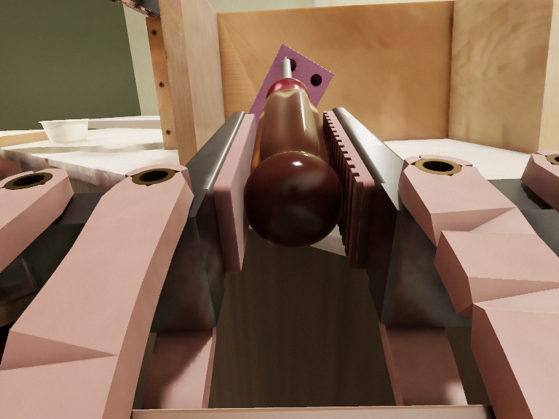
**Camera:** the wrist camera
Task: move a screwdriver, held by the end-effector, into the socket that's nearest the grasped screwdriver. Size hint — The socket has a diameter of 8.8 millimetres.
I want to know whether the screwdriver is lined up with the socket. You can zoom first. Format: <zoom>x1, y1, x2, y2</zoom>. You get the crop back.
<zoom>240, 0, 340, 100</zoom>
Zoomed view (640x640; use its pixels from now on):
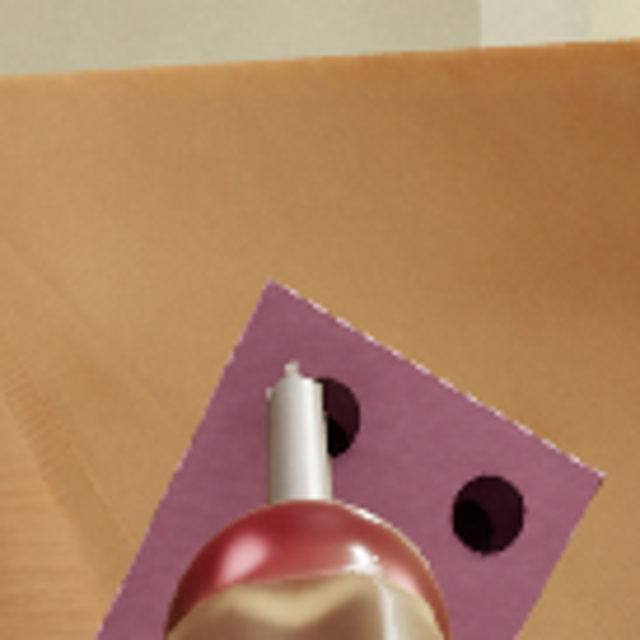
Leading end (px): (294, 388)
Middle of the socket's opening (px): (323, 418)
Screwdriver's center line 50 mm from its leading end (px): (298, 485)
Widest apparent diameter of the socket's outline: 82 px
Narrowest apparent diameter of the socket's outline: 74 px
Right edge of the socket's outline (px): (361, 418)
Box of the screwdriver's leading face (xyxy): [263, 355, 324, 421]
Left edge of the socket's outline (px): (285, 418)
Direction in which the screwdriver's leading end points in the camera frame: [0.01, -0.56, 0.83]
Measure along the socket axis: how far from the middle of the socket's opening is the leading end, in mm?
Unclear from nearly end-on: probably 6 to 33 mm. A look from the side would help.
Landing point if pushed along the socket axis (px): (292, 404)
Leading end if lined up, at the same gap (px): (326, 404)
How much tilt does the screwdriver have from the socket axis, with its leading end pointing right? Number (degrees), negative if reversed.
0
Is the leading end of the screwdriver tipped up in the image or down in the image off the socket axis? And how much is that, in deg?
Up, 16°
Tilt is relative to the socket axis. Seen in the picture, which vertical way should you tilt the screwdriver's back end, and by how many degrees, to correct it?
Up, 16°
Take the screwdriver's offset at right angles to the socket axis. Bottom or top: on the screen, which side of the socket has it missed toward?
top
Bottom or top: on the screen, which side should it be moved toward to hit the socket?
bottom
